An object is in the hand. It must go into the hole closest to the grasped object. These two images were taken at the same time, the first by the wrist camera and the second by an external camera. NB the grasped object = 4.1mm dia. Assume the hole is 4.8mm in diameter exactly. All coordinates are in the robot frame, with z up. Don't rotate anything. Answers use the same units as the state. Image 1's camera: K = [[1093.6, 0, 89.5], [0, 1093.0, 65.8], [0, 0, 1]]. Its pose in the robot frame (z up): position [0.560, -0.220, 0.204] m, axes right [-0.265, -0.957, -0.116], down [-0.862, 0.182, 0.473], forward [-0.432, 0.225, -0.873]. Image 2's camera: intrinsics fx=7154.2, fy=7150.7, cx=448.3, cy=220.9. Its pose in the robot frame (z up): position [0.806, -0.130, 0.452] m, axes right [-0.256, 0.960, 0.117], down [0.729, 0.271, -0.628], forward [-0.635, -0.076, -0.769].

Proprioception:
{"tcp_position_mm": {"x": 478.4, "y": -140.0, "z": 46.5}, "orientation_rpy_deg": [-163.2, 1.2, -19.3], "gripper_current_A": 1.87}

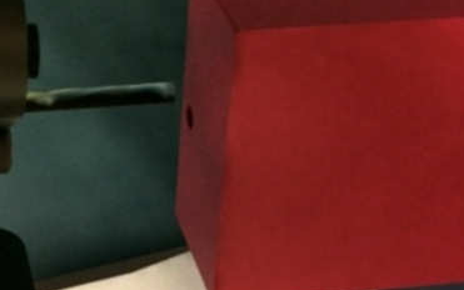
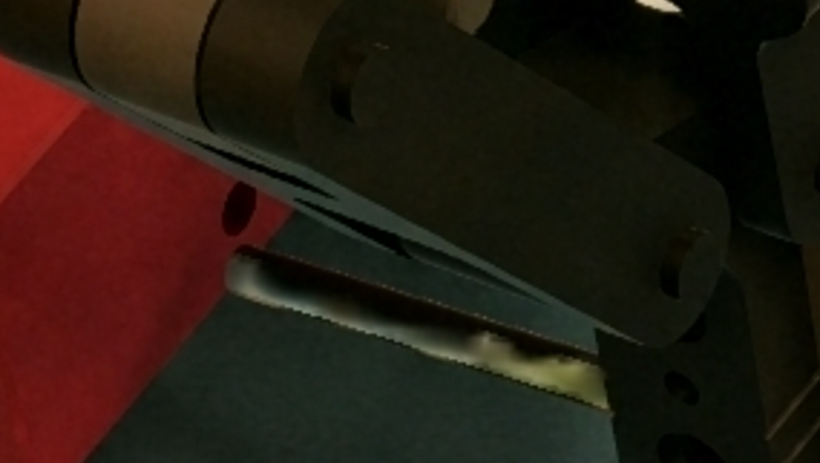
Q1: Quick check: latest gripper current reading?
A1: 1.87 A
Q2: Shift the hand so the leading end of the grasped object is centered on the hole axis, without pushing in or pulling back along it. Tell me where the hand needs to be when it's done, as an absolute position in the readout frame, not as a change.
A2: {"x": 472.9, "y": -138.5, "z": 46.8}
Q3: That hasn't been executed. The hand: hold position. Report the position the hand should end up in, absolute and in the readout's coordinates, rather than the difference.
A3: {"x": 478.4, "y": -140.0, "z": 46.5}
